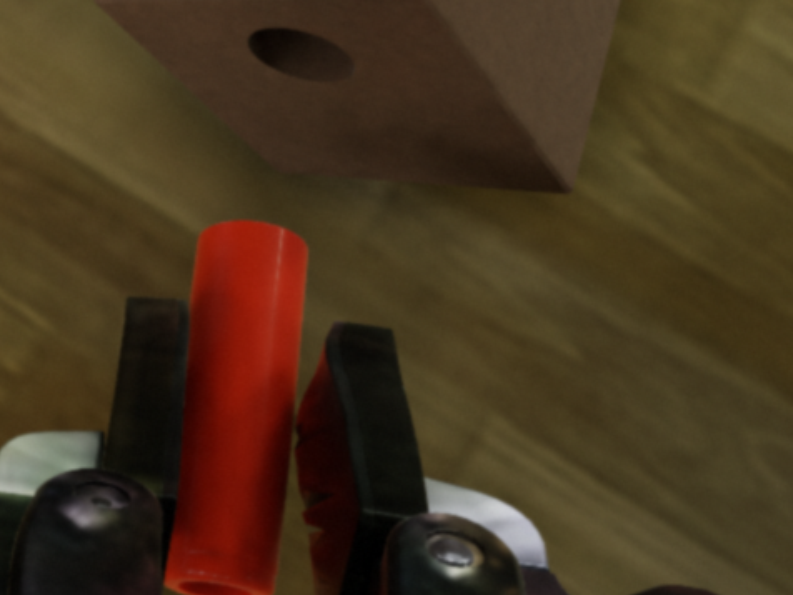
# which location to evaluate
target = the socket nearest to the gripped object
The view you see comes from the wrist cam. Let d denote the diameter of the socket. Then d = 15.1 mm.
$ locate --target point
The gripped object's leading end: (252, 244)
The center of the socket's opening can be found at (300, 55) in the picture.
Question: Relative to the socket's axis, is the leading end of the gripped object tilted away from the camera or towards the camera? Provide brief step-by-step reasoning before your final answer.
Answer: If it were straight, the gripped object would be seen about 74° from end-on
It's seen about 64° from end-on
Its rear end leans 74 - 64 = 10° towards the camera, so its leading end points away from the camera
Answer: Away
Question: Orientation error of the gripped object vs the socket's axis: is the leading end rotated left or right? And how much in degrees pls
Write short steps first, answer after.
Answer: Leading end at (252, 244)
30 mm back along its center line: (228, 466)
If it were straight, that would be at (182, 463)
The difference has a component of 44.0 px right
At about 8.22 px/mm, that's 44.0 / 8.22 = 5.4 mm
Its rear end leans asin(5.4 / 30) = 10° that way, so its leading end points left
Answer: Left, 10 deg
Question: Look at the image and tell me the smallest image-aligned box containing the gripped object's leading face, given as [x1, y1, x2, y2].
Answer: [198, 219, 308, 268]
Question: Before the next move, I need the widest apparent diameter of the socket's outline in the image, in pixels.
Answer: 111 px
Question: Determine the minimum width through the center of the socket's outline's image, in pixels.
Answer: 46 px
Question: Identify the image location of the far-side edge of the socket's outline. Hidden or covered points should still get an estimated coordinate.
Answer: (294, 77)
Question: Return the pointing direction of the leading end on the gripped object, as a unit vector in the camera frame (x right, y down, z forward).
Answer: [0.16, -0.88, 0.45]
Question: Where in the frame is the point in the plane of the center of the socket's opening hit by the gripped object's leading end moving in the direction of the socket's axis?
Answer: (312, 59)
